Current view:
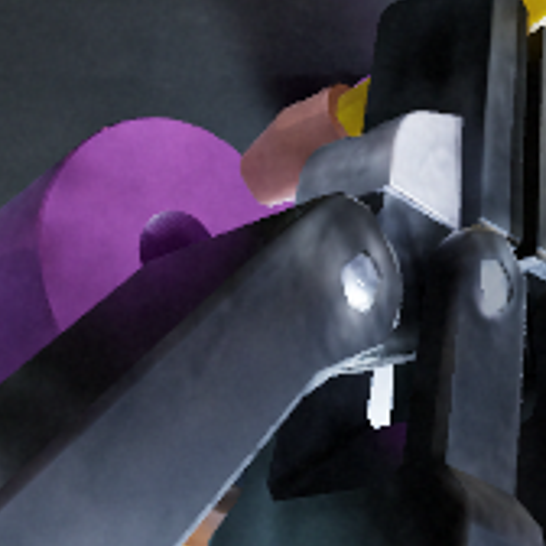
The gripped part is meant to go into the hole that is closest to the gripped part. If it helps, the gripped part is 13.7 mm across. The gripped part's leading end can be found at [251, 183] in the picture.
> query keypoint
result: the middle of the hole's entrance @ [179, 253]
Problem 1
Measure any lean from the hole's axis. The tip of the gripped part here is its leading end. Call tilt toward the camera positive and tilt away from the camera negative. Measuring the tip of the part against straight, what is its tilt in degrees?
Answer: +7.0°

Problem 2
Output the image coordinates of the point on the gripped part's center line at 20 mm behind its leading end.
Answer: [343, 125]

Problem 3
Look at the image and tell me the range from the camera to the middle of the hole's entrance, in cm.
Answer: 19.2 cm

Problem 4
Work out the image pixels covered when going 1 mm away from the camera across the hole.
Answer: 5.1

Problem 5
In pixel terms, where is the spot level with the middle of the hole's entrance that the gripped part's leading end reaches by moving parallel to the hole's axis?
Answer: [168, 240]

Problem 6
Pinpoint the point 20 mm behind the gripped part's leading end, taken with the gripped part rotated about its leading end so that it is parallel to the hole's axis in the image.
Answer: [333, 128]

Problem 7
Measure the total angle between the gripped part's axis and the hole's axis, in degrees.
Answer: 7.1°
